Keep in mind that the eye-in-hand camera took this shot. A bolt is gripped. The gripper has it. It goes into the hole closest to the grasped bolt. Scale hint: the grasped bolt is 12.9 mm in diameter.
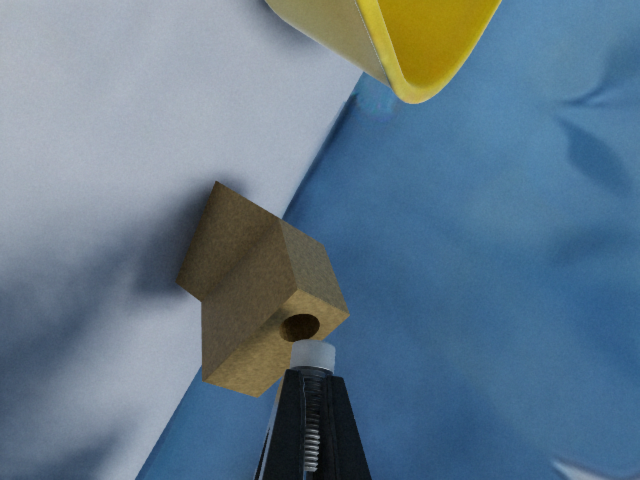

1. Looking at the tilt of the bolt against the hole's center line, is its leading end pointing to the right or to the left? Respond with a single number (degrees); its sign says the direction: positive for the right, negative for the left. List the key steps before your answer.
Leading end at [314, 345]
20 mm back along its center line: [307, 416]
If it were straight, that would be at [330, 405]
The difference has a component of 25.6 px to the left
At about 3.73 px/mm, that's 25.6 / 3.73 = 6.9 mm
Its rear end leans asin(6.9 / 20) = 20° that way, so its leading end points to the right
Answer: 20
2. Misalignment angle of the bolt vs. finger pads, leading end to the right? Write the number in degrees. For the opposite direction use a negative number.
0
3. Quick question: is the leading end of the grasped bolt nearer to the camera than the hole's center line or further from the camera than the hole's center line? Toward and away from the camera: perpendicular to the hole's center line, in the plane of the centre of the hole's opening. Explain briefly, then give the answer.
Leading end at [314, 345], hole at [299, 328]
Gap along the axis ≈ 13.3 mm
Pushed straight in, it lands at [305, 312]
Its miss has a component of 13.2 px nearer to the camera
Scale that way ≈ 2.02 px/mm
Offset = 13.2 / 2.02 = 6.5 mm
Answer: nearer
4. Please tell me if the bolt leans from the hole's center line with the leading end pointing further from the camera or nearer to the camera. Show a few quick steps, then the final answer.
If it were straight, the bolt would be seen about 53° from end-on
It's seen about 74° from end-on
Its rear end leans 74 - 53 = 21° further from the camera, so its leading end points nearer to the camera
Answer: nearer
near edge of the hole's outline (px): [295, 314]
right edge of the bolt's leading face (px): [335, 346]
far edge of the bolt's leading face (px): [318, 351]
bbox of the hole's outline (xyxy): [278, 313, 319, 342]
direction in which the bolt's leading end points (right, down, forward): [0.09, -0.86, 0.51]
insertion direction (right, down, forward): [-0.22, -0.60, 0.77]
